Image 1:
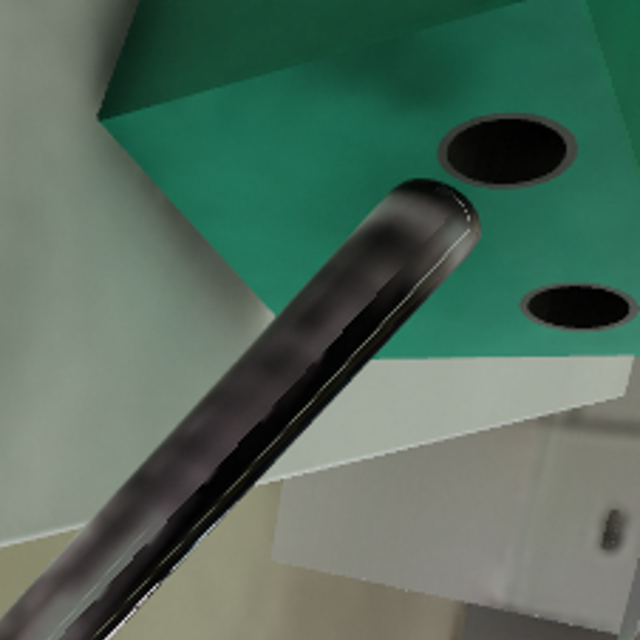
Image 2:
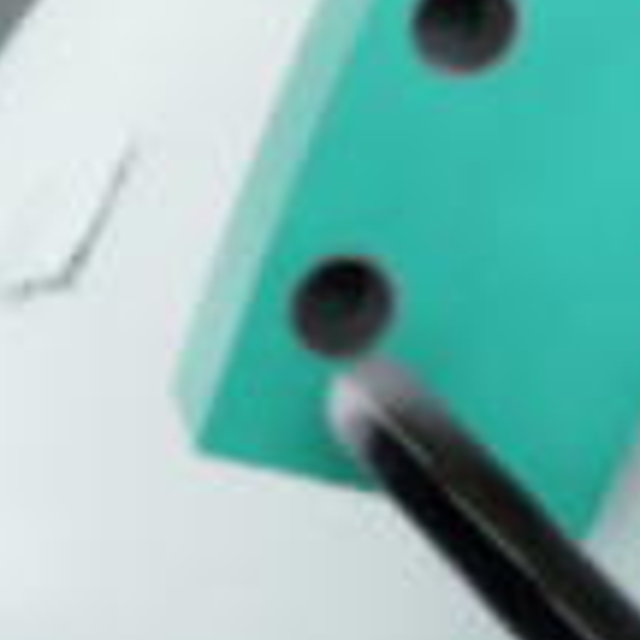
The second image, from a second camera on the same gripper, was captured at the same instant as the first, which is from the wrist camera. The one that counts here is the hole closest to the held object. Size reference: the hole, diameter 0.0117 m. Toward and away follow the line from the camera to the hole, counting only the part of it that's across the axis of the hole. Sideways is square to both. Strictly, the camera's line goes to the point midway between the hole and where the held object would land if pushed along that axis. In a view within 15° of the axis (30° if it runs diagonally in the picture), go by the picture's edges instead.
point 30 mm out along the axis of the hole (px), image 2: (412, 391)
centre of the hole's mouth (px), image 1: (504, 153)

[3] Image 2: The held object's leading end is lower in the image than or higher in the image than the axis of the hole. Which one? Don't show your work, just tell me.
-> lower

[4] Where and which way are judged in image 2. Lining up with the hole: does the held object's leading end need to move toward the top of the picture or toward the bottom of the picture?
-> up
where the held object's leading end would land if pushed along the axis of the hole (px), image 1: (470, 122)

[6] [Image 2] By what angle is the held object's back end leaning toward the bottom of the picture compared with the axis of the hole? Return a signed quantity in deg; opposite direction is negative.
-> 20

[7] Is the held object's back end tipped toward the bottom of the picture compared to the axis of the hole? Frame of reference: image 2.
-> yes
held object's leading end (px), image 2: (359, 389)
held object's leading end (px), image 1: (443, 206)

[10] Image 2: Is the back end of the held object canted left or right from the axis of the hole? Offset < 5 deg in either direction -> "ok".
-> right

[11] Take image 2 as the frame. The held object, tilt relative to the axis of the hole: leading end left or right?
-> left
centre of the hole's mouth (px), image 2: (342, 307)
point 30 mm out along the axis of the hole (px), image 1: (429, 392)
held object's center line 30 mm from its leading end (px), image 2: (510, 552)
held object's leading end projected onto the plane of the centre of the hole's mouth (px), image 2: (337, 360)
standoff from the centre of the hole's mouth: 10.6 mm
